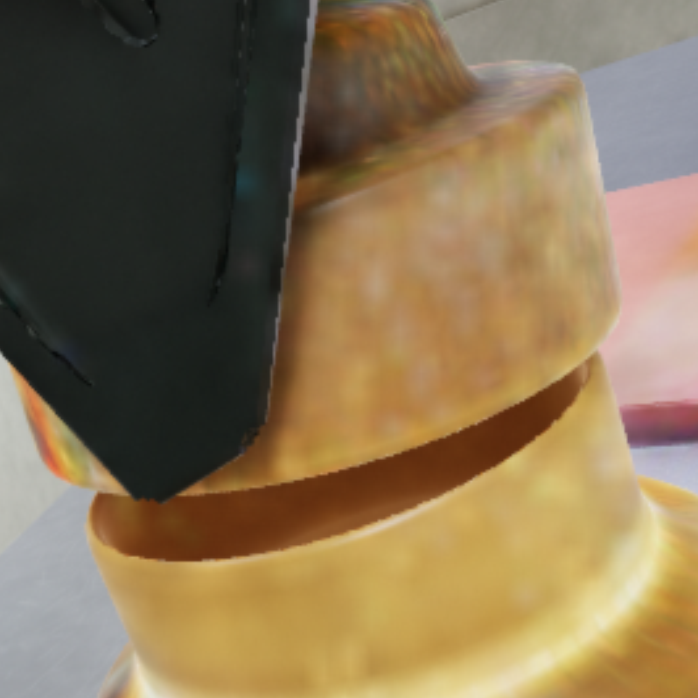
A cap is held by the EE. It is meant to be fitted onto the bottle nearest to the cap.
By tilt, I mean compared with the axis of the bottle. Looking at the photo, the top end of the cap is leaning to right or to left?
right
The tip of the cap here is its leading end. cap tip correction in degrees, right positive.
5
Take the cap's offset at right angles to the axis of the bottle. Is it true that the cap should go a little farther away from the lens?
No
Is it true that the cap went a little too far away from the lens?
Yes
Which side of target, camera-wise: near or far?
Far.
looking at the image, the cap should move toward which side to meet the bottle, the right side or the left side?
the left side
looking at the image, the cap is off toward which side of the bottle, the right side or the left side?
the right side
